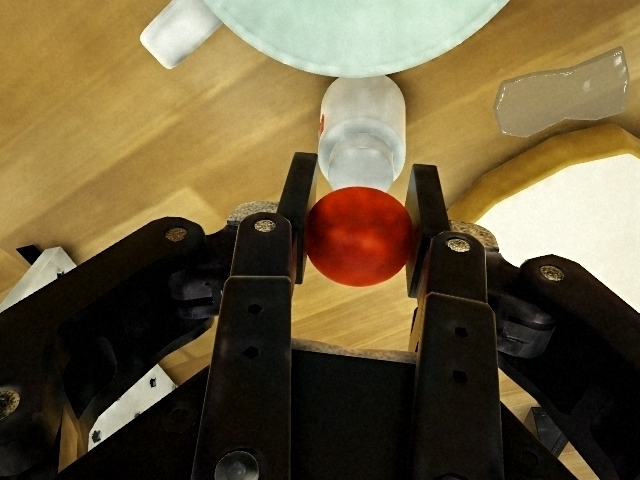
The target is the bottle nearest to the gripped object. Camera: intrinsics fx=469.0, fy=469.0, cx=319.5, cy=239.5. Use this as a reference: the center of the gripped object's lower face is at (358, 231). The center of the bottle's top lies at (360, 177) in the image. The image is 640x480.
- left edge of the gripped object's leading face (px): (305, 229)
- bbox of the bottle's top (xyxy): [327, 147, 394, 204]
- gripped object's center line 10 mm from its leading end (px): (357, 254)
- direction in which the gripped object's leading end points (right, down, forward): [0.10, -0.61, 0.79]
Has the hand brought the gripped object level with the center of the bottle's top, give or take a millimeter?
no
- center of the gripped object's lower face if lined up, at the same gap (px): (358, 238)
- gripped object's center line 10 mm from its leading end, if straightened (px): (357, 255)
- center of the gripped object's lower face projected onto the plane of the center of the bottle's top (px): (360, 170)
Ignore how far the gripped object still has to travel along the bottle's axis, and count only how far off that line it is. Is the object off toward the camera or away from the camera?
toward the camera
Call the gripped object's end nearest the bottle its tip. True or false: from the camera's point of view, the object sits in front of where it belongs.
True
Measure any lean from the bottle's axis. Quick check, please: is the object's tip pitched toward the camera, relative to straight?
No
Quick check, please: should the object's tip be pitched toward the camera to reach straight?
Yes
